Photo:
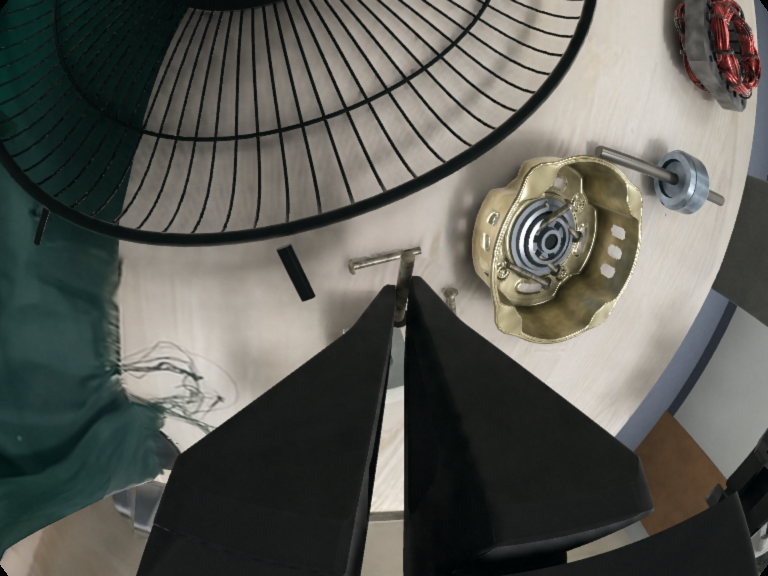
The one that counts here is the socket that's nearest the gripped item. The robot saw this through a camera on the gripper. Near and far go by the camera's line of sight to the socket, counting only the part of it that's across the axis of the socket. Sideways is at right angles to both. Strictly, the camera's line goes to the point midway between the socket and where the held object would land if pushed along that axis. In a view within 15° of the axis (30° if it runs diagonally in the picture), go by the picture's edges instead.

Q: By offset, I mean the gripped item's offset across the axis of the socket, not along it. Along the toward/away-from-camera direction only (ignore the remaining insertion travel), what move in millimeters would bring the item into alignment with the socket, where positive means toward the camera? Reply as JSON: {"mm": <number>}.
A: {"mm": 3}
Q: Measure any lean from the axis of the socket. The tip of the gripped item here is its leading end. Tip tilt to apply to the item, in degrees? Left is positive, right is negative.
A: +8°
